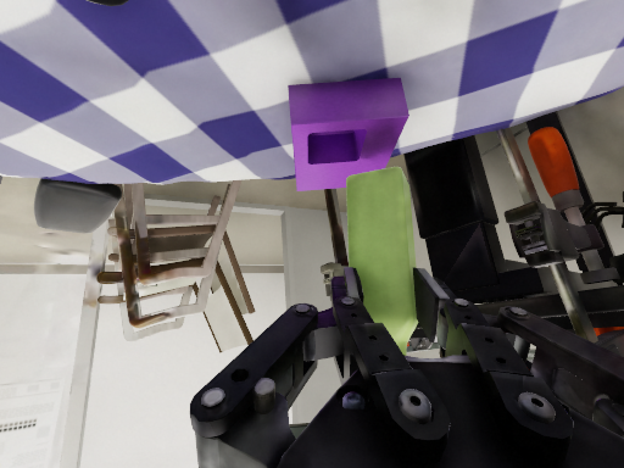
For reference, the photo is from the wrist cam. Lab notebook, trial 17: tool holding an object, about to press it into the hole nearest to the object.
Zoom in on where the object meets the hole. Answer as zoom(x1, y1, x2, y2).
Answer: zoom(250, 30, 590, 370)
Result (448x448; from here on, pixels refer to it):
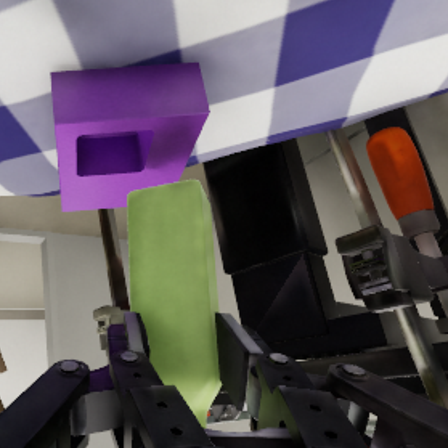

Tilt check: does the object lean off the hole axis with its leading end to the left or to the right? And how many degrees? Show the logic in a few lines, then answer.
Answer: Leading end at (169, 195)
50 mm back along its center line: (176, 305)
If it were straight, that would be at (188, 303)
The difference has a component of 12.1 px to the left
At about 2.44 px/mm, that's 12.1 / 2.44 = 5.0 mm
Its rear end leans asin(5.0 / 50) = 6° that way, so its leading end points to the right
So: 6° right

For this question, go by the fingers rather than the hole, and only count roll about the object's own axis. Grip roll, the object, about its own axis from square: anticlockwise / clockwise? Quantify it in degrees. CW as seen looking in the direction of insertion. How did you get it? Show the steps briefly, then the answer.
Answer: Across its leading end, its midline runs from (136, 201) to (204, 189)
Square in the fingers, that would run from (135, 196) to (203, 195)
So it's rolled about 24° anticlockwise
So: 24° anticlockwise

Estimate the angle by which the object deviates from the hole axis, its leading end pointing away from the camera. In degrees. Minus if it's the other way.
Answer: -4

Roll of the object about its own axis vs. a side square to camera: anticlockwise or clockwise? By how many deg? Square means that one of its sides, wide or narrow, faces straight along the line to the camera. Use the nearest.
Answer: 12° anticlockwise

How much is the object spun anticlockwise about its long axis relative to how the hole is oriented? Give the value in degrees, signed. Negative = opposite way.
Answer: 27

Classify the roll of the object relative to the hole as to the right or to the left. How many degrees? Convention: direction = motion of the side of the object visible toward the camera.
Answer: 27° left
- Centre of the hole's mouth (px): (112, 155)
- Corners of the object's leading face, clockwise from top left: (126, 189), (198, 175), (209, 201), (146, 211)
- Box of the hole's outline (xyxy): [76, 129, 155, 176]
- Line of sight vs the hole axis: 57°
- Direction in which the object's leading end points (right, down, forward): [-0.01, -0.98, 0.22]
